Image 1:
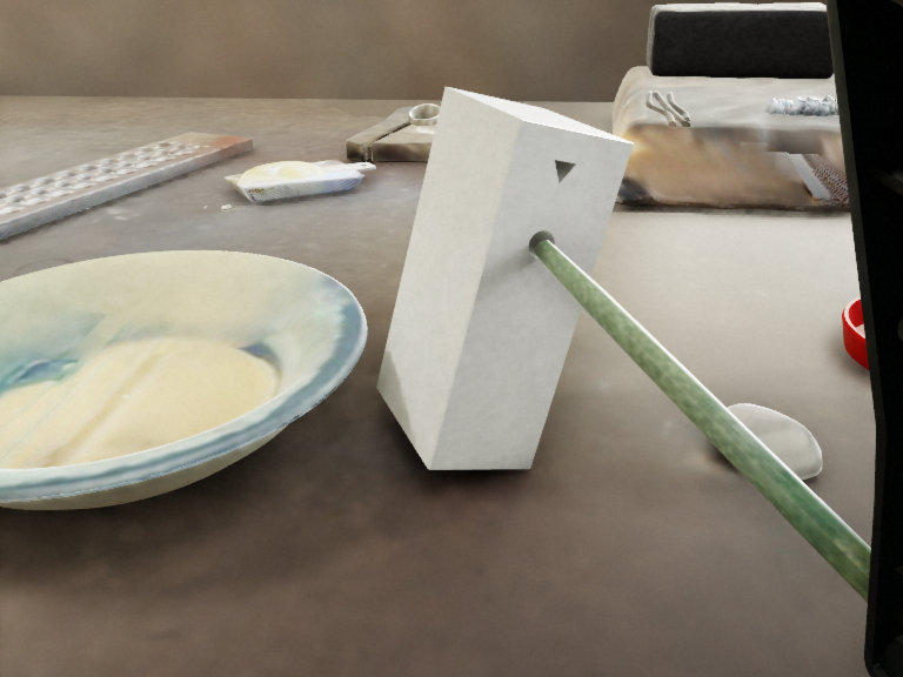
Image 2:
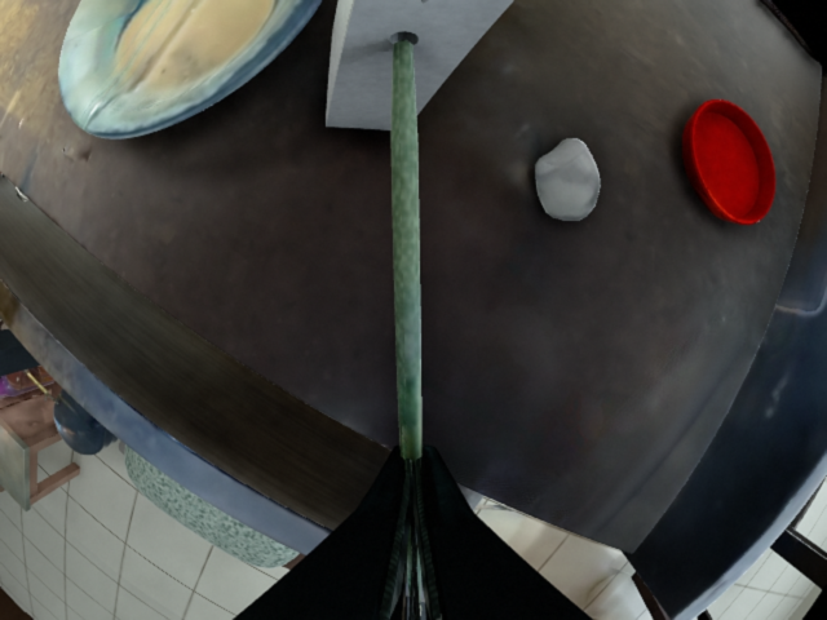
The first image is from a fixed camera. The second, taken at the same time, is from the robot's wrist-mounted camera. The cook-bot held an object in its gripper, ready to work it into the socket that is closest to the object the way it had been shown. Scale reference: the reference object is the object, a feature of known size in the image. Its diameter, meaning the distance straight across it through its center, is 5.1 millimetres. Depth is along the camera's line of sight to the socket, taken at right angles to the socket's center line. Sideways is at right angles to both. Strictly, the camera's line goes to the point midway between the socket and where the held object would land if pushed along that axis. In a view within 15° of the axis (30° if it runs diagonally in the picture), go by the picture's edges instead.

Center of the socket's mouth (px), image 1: (541, 244)
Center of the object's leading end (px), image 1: (541, 246)
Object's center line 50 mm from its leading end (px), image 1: (691, 397)
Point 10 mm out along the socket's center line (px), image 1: (565, 261)
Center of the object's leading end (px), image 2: (402, 41)
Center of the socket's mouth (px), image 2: (404, 39)
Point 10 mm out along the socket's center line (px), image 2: (403, 80)
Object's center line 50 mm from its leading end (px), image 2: (407, 284)
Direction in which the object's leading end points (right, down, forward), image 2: [-0.02, -0.97, -0.25]
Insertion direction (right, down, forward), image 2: [0.00, -1.00, -0.08]
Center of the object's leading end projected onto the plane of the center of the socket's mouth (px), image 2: (402, 40)
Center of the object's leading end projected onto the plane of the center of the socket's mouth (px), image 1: (540, 246)
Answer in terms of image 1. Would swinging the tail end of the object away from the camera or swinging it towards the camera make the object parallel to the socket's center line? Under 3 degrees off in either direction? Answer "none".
Towards
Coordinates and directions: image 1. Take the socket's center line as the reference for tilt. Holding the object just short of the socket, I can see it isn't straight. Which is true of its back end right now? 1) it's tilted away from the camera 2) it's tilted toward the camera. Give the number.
1
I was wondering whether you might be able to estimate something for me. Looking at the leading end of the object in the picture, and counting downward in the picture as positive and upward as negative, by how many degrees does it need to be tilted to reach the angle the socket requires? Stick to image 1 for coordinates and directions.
+7°
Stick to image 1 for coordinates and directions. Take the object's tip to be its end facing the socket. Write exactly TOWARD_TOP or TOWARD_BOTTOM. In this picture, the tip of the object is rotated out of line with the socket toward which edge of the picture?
TOWARD_TOP
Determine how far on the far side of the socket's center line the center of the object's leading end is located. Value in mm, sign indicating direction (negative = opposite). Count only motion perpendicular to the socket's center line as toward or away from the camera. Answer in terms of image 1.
0.0
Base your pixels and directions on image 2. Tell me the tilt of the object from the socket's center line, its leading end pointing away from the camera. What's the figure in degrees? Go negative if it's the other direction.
-9
